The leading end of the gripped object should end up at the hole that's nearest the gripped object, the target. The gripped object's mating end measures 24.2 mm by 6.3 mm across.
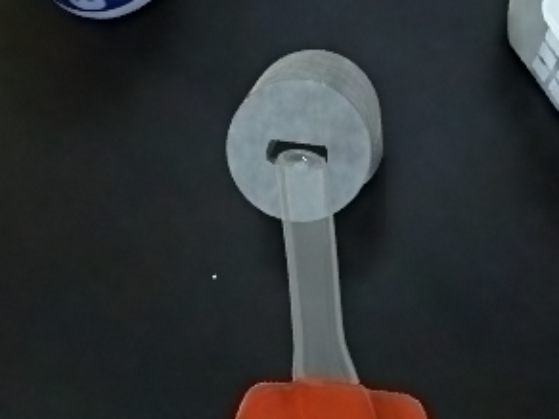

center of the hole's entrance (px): [296, 155]
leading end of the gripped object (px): [299, 153]
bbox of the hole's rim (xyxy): [266, 139, 327, 169]
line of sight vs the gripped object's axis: 24°
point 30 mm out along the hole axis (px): [284, 181]
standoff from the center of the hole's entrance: 3 mm
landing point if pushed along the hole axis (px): [300, 150]
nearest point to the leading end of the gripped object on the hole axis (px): [295, 157]

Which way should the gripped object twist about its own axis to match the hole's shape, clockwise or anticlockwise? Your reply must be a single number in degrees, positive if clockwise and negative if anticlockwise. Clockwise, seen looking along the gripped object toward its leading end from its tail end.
-3

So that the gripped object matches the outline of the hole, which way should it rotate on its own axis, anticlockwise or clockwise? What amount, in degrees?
3° anticlockwise

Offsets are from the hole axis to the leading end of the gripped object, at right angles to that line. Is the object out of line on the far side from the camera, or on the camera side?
On the camera side, 3 mm.

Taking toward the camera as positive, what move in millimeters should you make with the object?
-3 mm

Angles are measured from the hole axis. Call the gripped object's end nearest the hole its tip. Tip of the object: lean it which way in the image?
Right

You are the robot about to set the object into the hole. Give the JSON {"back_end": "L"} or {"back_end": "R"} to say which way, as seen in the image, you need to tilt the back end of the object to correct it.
{"back_end": "L"}
